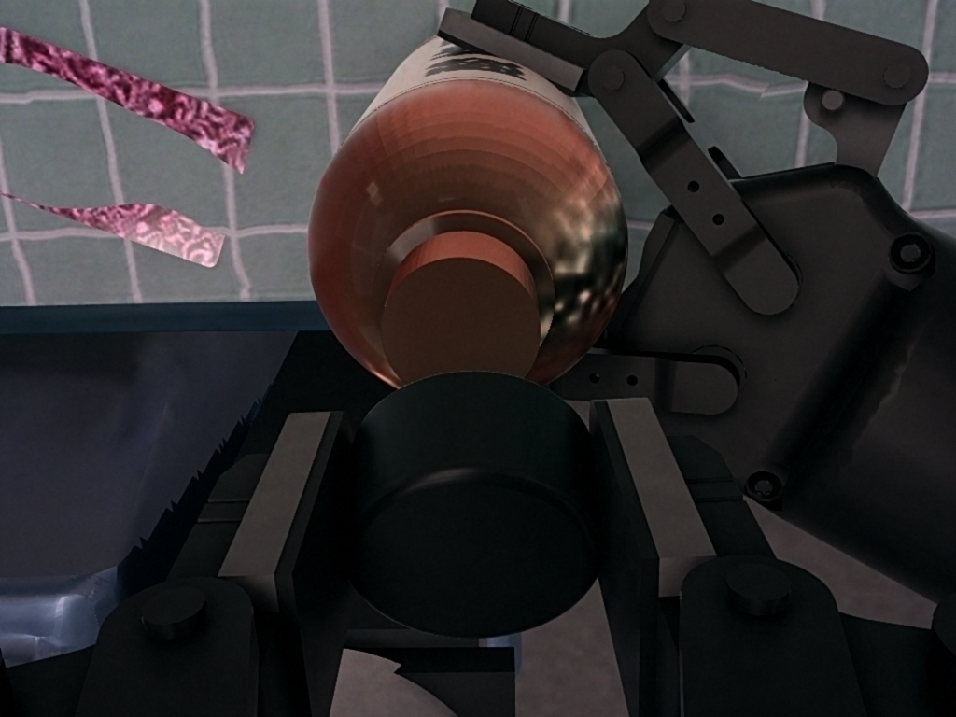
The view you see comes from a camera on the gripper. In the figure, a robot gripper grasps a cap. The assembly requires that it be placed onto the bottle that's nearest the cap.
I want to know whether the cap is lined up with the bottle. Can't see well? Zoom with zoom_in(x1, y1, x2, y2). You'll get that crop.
zoom_in(210, 120, 800, 710)
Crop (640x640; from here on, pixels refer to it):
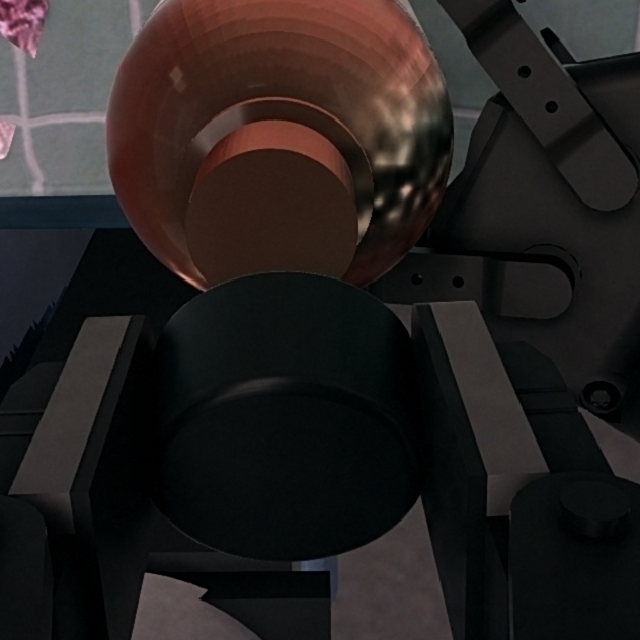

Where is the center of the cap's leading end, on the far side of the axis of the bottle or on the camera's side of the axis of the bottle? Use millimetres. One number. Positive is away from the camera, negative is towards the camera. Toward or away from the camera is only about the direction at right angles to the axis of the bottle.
4

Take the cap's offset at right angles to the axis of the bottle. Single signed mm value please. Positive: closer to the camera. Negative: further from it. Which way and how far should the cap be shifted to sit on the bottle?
4

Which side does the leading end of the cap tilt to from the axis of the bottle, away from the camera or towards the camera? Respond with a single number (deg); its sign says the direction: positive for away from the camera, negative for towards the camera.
-14.8

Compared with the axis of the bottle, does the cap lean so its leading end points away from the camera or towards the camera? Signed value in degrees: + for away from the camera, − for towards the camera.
-14.8

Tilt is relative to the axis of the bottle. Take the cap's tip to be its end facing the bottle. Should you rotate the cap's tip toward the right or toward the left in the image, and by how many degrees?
Toward the right, 2.3°

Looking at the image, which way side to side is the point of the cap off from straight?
Left
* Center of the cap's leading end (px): [284, 371]
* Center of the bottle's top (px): [271, 231]
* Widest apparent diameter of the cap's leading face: 264 px
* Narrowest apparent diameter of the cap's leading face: 188 px
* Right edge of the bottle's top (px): [359, 237]
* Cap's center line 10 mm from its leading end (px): [285, 436]
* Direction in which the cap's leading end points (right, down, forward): [-0.01, -0.62, 0.78]
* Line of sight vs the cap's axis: 44.8°
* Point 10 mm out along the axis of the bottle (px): [269, 259]
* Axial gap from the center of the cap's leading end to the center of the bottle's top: 33 mm
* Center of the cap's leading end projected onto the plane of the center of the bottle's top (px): [289, 257]
